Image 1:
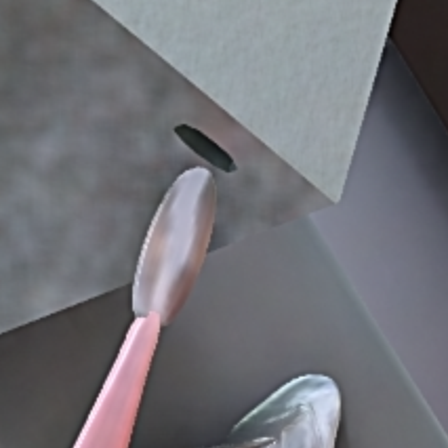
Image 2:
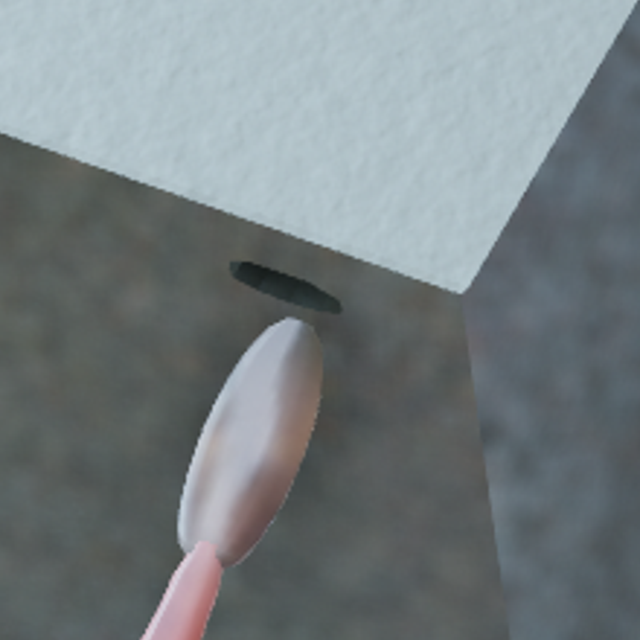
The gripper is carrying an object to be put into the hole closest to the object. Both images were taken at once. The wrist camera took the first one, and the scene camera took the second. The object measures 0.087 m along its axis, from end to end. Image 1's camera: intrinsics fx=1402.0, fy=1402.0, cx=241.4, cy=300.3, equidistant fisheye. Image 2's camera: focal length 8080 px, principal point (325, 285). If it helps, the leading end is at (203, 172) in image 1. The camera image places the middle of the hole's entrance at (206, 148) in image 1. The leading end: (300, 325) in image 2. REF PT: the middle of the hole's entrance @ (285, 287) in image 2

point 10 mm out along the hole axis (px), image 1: (176, 230)
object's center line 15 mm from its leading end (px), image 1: (153, 308)
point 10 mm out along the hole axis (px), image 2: (210, 412)
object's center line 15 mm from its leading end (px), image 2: (213, 540)
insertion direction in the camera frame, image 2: [0.45, -0.75, 0.49]
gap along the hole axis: 0.0013 m
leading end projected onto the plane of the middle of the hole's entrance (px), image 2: (309, 310)
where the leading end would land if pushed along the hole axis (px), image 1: (206, 162)
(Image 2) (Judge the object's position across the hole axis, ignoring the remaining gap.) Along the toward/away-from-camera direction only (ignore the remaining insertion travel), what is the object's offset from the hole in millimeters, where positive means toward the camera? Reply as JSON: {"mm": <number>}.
{"mm": -0.8}
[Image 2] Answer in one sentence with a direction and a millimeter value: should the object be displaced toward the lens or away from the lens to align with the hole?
It should be displaced 0.8 mm toward the lens.
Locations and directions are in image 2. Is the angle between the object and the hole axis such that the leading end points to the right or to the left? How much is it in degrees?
8° left
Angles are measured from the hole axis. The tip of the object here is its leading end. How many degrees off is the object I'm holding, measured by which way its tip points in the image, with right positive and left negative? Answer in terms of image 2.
-8°
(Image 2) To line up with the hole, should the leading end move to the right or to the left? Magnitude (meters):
0.0020 m left
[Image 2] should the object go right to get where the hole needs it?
no
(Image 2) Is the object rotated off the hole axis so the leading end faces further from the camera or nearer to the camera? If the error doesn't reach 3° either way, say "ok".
nearer
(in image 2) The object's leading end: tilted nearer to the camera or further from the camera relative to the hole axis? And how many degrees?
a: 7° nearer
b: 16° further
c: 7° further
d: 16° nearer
a
